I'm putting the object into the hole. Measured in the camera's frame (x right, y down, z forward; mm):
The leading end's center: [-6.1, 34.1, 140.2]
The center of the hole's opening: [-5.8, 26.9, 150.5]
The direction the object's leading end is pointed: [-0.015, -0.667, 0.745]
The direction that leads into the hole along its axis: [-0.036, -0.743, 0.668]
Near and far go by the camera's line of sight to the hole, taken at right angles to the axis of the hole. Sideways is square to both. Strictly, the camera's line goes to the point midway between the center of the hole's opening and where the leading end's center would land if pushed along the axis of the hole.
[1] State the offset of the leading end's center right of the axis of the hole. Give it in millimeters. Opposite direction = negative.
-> -0.8
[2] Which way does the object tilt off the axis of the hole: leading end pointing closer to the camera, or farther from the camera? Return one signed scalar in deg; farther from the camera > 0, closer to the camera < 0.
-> +6
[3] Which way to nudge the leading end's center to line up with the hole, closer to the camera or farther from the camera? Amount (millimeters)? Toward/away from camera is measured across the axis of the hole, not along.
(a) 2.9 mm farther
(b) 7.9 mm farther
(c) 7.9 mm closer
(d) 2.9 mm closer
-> a
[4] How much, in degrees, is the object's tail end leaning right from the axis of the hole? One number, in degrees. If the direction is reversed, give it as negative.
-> -1
